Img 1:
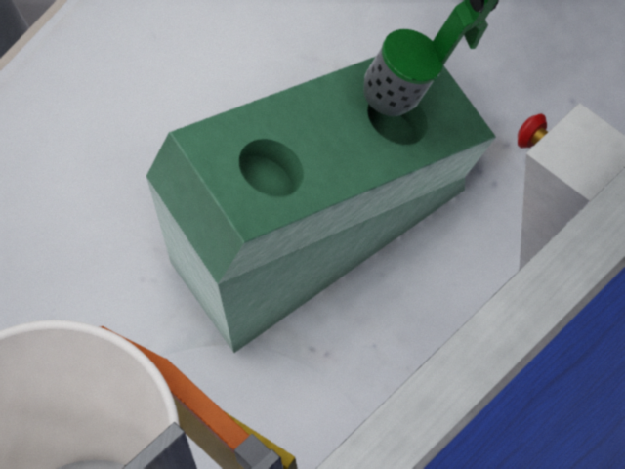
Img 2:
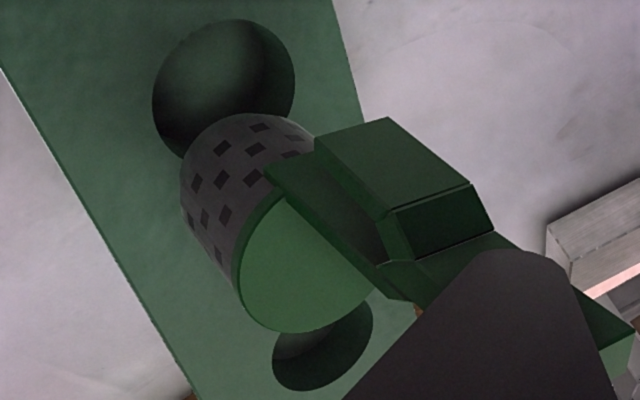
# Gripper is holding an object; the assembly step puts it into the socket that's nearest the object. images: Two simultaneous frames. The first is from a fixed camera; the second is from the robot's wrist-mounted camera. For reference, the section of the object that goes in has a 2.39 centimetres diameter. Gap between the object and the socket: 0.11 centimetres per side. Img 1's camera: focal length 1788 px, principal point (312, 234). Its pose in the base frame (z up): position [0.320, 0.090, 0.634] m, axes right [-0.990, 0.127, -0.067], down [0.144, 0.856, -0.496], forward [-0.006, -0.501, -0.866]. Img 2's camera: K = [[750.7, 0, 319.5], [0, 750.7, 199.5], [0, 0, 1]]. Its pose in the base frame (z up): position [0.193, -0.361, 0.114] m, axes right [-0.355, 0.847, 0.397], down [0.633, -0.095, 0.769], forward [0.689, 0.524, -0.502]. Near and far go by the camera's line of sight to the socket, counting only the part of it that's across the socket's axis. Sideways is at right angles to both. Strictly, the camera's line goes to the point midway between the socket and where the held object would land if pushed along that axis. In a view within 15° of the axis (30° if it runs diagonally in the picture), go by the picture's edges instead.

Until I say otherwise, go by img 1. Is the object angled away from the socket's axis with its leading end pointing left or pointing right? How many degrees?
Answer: Right, 1°

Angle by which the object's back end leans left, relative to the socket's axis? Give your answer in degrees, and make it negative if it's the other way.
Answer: +1

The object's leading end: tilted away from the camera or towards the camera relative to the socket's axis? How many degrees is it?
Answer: 0°

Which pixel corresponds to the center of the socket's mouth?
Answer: (397, 117)

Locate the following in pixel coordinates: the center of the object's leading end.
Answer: (386, 96)

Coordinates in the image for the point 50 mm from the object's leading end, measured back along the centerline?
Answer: (437, 18)

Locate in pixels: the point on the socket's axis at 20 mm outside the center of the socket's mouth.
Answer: (417, 88)

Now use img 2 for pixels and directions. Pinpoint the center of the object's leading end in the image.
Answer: (237, 171)

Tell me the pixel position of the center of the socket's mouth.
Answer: (227, 96)

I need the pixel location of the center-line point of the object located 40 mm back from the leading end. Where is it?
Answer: (374, 307)

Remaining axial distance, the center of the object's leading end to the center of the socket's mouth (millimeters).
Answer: 10.7 mm

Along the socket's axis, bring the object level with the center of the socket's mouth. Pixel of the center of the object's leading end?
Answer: (211, 146)

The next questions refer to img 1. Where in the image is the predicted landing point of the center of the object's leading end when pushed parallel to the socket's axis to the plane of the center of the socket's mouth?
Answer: (376, 111)
